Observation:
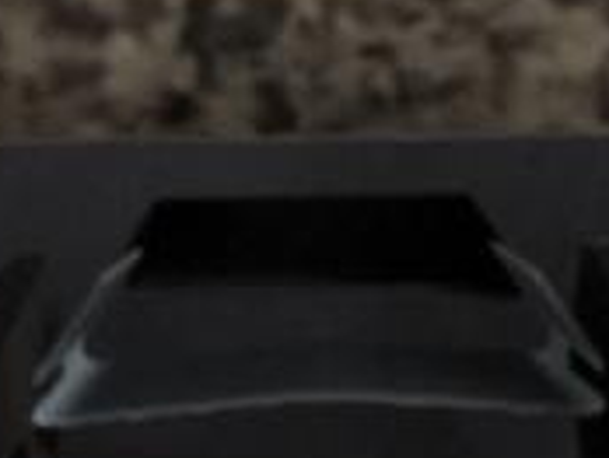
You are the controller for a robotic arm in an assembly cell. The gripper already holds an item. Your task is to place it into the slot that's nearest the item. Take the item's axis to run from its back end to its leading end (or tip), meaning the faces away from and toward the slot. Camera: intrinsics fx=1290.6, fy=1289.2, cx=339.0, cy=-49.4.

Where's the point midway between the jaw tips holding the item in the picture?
(318, 302)

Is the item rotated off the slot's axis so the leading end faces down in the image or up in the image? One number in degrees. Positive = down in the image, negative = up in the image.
1

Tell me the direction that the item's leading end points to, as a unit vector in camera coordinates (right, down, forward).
[-0.03, 0.12, 0.99]

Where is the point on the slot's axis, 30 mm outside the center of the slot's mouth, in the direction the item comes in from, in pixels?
(316, 296)

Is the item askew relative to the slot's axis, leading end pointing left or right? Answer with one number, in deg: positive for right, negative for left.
0

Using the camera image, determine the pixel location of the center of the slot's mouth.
(313, 250)

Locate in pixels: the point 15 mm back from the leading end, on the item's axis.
(319, 330)

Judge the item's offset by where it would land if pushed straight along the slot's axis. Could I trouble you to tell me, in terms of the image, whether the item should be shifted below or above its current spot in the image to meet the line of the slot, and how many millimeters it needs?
Above, 2.5 mm

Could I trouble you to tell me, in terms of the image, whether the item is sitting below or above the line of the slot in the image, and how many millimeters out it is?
Below, 2.5 mm

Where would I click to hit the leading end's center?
(317, 304)

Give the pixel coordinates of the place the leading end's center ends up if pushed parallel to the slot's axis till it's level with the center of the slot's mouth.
(315, 273)
